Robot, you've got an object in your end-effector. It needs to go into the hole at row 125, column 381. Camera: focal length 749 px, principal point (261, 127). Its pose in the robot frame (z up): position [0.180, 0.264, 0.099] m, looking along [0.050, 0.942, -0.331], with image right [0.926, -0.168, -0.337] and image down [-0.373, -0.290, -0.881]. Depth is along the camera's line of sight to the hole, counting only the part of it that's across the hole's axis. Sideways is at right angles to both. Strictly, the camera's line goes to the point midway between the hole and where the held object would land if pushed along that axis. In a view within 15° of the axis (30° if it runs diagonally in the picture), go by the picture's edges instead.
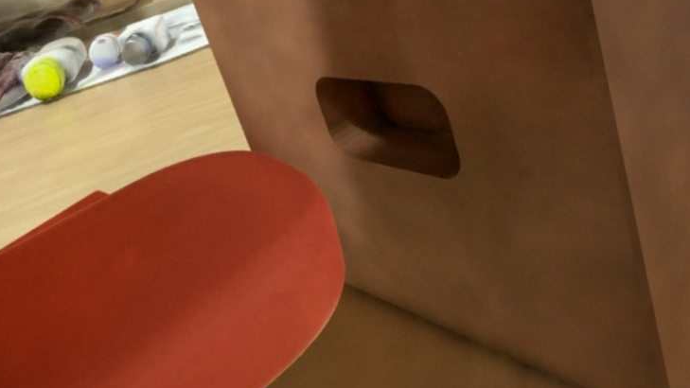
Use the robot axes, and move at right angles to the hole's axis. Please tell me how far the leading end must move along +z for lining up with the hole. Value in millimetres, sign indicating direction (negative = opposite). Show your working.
Move down in the image ≈ -3.3 mm, along [0.19, -0.42, -0.88]
Move farther from the camera ≈ 17.2 mm, along [-0.37, 0.81, -0.47]
z: -3.3 × -0.88 + 17.2 × -0.47 = -5.2 mm
So: -5.2

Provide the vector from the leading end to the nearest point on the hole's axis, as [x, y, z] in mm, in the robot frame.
[-7.0, 15.3, -5.2]

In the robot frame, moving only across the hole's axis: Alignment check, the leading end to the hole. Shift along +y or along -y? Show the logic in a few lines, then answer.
Move down in the image ≈ -3.3 mm, along [0.19, -0.42, -0.88]
Move farther from the camera ≈ 17.2 mm, along [-0.37, 0.81, -0.47]
y: -3.3 × -0.42 + 17.2 × 0.81 = 15.3 mm
So: +y

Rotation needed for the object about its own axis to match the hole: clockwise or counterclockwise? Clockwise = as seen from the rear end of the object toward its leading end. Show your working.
Across its leading end, its midline runs from (290, 159) to (312, 241)
Matched to the hole, that would run from (285, 157) to (318, 244)
So it's rolled about 11° clockwise
So: counterclockwise

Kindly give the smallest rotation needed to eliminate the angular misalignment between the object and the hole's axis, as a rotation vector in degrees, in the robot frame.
[0, 0, 1]

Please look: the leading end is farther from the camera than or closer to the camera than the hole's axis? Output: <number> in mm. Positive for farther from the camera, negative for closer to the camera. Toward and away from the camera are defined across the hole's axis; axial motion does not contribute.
-17.2

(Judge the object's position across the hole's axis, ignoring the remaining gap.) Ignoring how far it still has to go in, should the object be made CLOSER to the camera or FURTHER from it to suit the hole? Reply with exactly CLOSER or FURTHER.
FURTHER

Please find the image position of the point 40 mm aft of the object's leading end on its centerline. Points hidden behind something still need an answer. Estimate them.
(51, 370)

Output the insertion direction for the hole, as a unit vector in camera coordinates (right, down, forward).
[0.77, -0.46, 0.44]

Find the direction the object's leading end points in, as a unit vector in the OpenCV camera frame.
[0.78, -0.47, 0.42]

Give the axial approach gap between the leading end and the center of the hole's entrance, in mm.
30.0 mm

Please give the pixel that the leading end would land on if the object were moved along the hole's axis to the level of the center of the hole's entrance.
(442, 107)

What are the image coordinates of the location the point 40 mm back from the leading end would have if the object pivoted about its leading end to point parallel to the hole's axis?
(51, 369)
